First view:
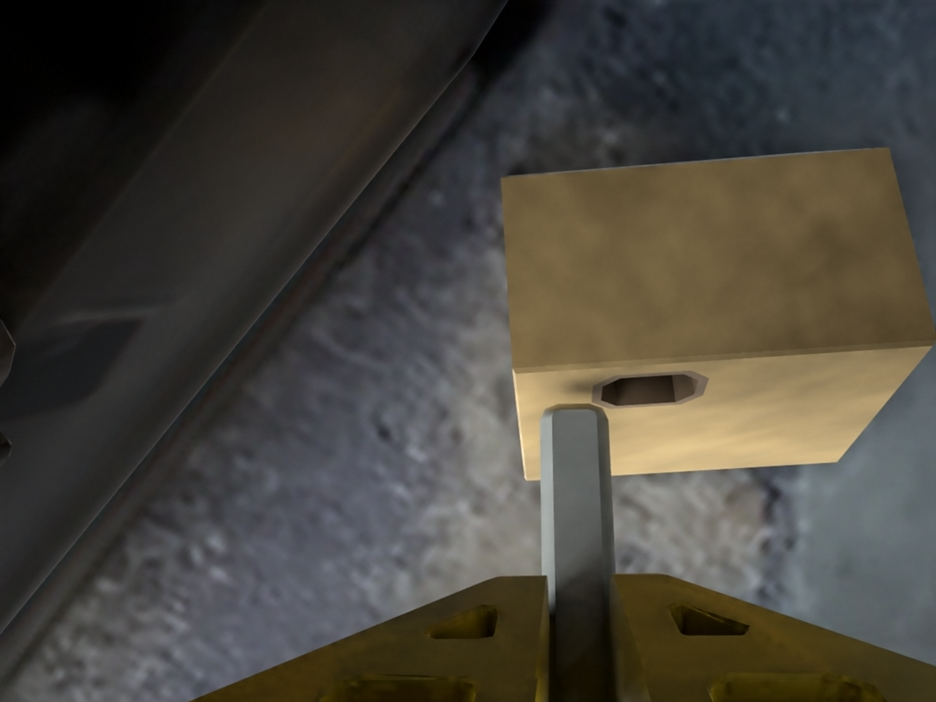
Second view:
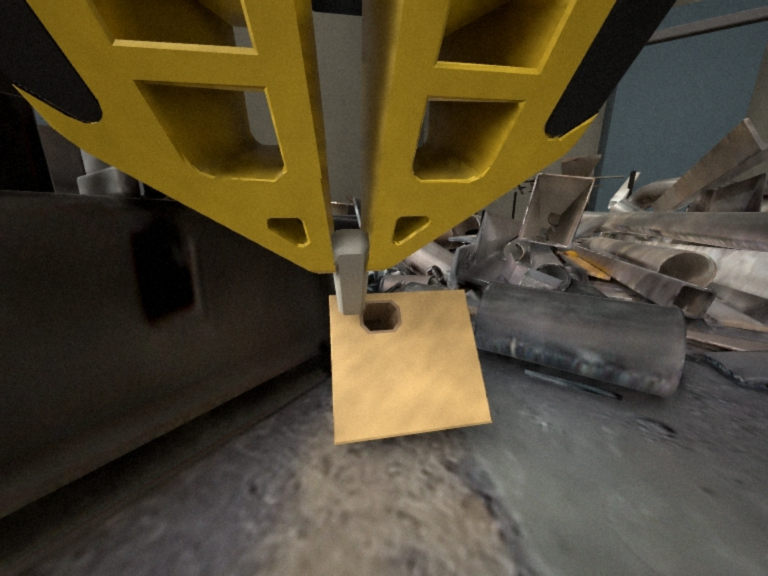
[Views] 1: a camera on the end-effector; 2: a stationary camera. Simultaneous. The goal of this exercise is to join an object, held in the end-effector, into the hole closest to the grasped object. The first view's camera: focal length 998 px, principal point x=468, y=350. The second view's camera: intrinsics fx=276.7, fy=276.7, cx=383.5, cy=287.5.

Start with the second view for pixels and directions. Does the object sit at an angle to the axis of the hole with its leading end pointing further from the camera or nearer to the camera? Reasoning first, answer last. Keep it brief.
Leading end at x=351, y=307
30 mm back along its center line: x=350, y=252
If it were straight, that would be at x=359, y=261
The difference has a component of 5.7 px further from the camera
At about 4.83 px/mm, that's 5.7 / 4.83 = 1.2 mm
Its rear end leans asin(1.2 / 30) = 2° that way, so its leading end points nearer to the camera
Answer: Nearer

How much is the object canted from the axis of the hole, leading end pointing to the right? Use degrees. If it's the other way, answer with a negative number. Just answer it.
4
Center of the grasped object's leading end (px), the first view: x=573, y=408
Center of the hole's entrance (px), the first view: x=648, y=390
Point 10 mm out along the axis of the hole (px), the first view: x=659, y=478
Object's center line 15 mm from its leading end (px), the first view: x=577, y=545
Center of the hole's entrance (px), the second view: x=380, y=316
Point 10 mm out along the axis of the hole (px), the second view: x=386, y=306
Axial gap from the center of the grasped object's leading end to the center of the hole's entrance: 2.5 mm
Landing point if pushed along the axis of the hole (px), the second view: x=351, y=310
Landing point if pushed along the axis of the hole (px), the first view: x=571, y=387

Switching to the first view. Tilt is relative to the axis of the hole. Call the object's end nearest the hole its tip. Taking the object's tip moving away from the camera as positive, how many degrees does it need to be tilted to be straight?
-4°
